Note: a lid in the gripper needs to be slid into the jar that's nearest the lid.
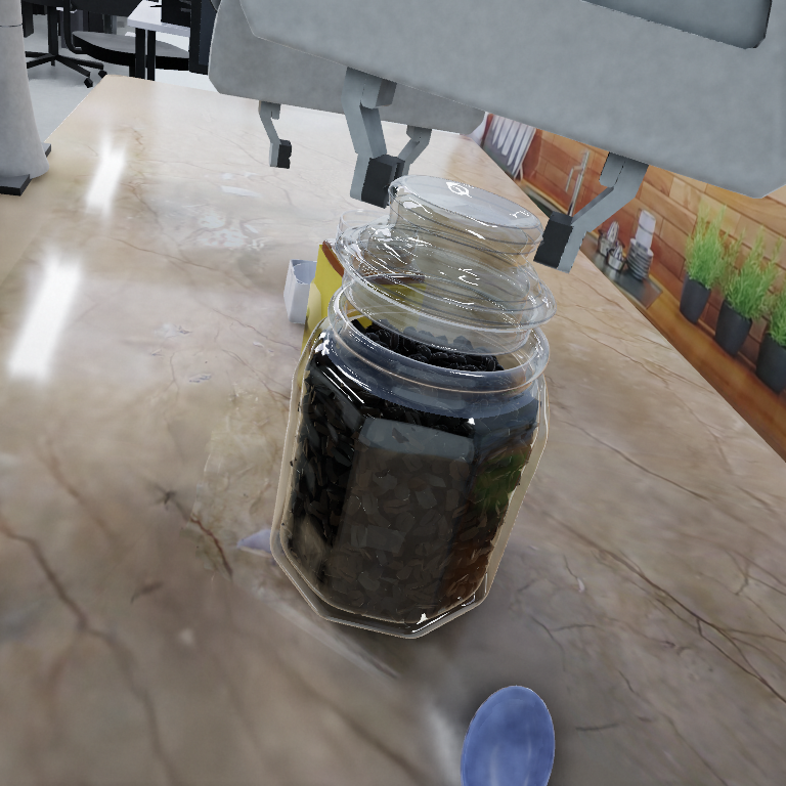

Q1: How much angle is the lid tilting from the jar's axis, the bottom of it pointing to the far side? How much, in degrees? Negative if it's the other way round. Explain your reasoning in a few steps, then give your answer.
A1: If it were straight, the lid would be seen about 67° from end-on
It's seen about 70° from end-on
Its back end leans 70 - 67 = 3° to the far side, so its bottom points to the near side
Answer: -3
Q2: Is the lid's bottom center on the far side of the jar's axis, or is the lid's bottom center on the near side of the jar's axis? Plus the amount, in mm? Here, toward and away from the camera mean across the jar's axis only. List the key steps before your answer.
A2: Bottom at (434, 309), jar at (441, 318)
Gap along the axis ≈ 4.3 mm
Pushed straight in, it lands at (432, 318)
Its miss has a component of 2.0 px to the near side
Scale that way ≈ 0.97 px/mm
Offset = 2.0 / 0.97 = 2.1 mm
Answer: near side, 2.1 mm
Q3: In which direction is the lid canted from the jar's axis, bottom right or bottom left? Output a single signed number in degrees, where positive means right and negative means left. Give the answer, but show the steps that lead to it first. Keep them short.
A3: Bottom at (434, 309)
30 mm back along its center line: (456, 241)
If it were straight, that would be at (451, 241)
The difference has a component of 4.8 px right
At about 2.51 px/mm, that's 4.8 / 2.51 = 1.9 mm
Its back end leans asin(1.9 / 30) = 4° that way, so its bottom points left
Answer: -4
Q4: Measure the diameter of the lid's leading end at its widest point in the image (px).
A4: 194 px
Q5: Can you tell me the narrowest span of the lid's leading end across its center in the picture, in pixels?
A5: 68 px
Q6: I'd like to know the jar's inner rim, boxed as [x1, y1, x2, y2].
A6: [344, 276, 538, 370]
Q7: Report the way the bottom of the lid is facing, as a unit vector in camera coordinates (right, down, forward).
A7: [-0.26, 0.84, 0.47]
